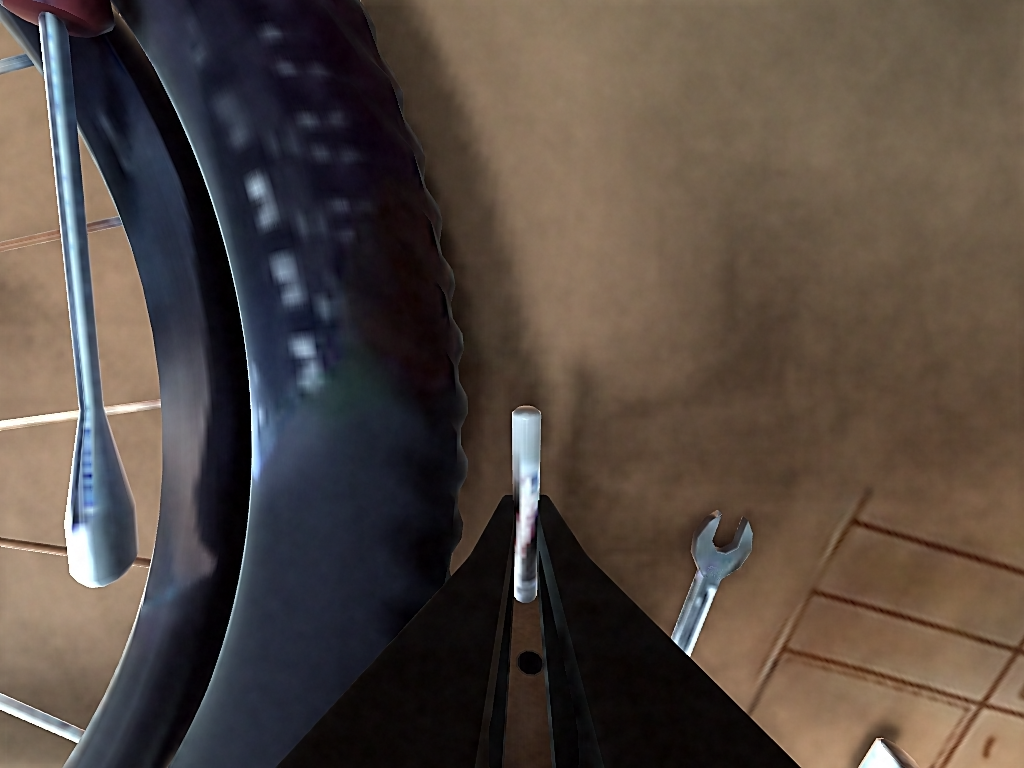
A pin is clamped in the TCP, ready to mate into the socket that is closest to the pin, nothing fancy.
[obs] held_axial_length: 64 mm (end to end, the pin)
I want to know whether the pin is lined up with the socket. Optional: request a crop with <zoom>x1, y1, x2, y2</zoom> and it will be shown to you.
<zoom>380, 470, 650, 740</zoom>
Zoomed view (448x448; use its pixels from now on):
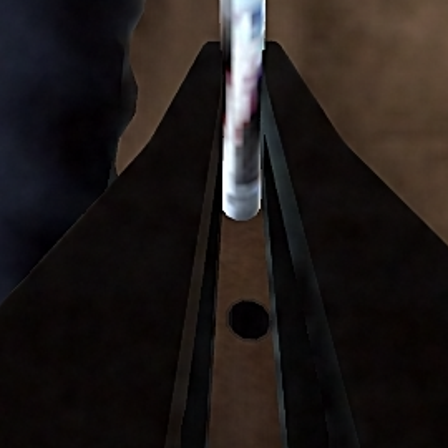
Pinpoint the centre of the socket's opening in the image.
x=249, y=319
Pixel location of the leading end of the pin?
x=240, y=206
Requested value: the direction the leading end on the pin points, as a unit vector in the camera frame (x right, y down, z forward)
[0.01, 0.93, 0.36]
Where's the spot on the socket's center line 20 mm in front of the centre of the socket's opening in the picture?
x=257, y=227
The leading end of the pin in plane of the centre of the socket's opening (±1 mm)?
No
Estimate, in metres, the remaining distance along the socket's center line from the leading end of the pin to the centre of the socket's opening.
0.0227 m
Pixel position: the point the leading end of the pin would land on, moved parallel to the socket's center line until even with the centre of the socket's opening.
x=232, y=309
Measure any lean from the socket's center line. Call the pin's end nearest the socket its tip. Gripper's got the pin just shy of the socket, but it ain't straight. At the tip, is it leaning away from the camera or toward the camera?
Away
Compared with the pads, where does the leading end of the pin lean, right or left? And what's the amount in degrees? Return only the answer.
0°
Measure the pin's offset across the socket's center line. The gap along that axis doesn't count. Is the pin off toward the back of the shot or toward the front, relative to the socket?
Toward the back
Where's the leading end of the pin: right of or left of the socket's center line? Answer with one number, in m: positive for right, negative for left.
-0.0033
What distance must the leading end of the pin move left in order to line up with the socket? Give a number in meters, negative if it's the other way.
-0.0033
